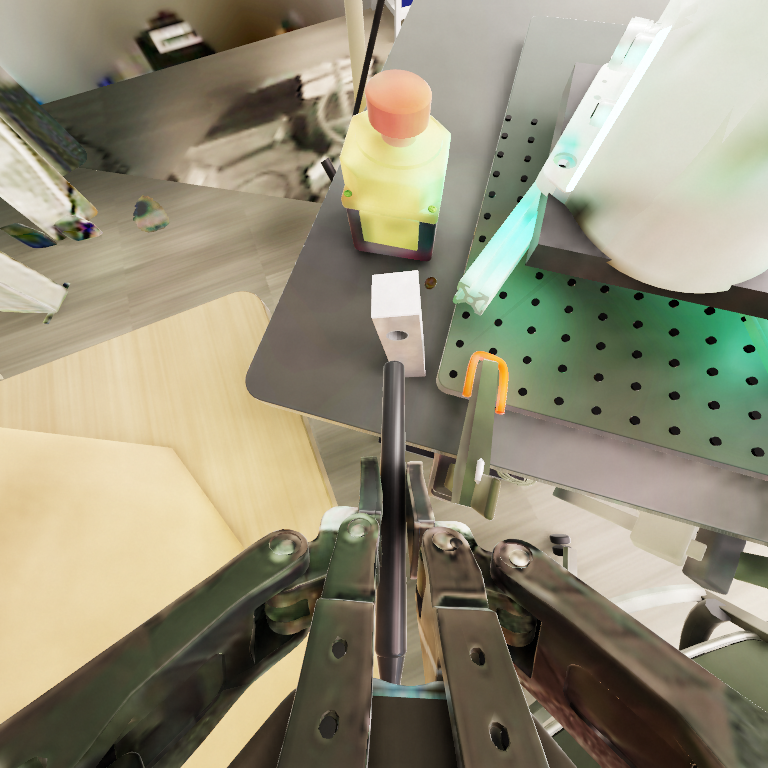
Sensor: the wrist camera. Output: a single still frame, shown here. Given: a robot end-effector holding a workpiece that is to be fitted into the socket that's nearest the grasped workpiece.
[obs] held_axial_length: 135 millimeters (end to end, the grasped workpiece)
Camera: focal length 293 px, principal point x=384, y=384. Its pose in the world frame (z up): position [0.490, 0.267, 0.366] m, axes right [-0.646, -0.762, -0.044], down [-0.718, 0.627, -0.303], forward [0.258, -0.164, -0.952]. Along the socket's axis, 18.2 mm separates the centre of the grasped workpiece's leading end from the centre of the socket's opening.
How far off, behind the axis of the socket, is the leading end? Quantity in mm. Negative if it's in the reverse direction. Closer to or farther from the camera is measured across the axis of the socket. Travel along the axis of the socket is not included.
-3

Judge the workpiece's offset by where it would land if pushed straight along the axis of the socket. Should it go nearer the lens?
No

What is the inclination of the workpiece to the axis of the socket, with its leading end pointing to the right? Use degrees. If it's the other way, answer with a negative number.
1

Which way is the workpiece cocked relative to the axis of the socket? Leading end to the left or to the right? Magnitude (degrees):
1° right

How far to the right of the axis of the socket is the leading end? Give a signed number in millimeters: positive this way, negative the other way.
-2

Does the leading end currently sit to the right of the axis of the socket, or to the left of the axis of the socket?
Left

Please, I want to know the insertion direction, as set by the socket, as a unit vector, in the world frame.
[0.76, -0.65, 0.00]

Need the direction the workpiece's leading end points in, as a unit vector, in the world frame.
[0.74, -0.65, -0.20]

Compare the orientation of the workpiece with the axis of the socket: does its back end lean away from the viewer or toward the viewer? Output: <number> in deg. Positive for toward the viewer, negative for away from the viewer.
12

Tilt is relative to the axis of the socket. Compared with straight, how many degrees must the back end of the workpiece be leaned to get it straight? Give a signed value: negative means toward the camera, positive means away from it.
+12°

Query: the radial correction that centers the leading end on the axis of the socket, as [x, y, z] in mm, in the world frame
[-1.2, -1.4, -2.5]

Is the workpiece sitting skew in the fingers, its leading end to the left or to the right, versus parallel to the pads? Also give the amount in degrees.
0°

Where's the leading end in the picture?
x=394, y=364

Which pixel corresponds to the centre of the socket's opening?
x=397, y=335

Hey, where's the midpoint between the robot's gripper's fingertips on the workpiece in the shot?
x=393, y=482

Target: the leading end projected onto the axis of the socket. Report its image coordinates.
x=397, y=366

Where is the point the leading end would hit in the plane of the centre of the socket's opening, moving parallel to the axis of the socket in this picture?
x=393, y=333
